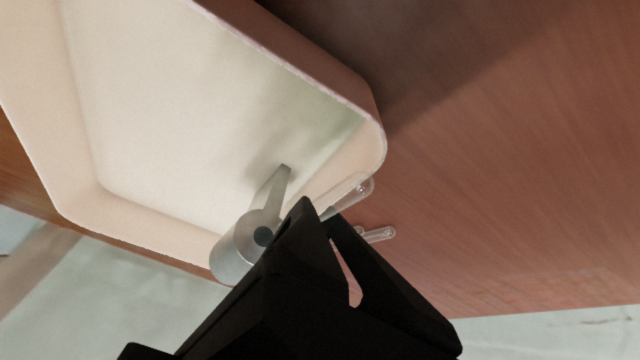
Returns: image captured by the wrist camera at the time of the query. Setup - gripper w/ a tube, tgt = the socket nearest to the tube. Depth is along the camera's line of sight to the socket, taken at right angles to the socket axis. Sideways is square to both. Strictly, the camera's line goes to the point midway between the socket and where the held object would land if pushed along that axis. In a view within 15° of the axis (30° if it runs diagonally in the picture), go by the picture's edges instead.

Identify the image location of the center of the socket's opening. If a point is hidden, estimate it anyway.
(263, 236)
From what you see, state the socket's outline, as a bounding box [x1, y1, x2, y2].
[253, 226, 273, 247]
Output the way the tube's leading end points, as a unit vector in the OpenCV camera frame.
[-0.55, 0.43, 0.72]
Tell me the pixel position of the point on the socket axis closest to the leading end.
(269, 231)
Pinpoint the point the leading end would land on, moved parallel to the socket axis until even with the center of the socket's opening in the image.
(279, 235)
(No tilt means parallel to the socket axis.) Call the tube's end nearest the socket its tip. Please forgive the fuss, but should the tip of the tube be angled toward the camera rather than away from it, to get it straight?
Yes
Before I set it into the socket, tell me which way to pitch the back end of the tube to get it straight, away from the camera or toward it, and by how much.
Away from the camera by 3.8°
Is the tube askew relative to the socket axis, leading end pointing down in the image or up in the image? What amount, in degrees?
2.0° up
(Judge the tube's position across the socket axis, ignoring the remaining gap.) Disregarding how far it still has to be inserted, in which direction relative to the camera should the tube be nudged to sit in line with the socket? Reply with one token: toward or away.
toward
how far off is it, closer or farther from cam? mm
farther, 9.4 mm
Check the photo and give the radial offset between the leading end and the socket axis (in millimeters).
10.8
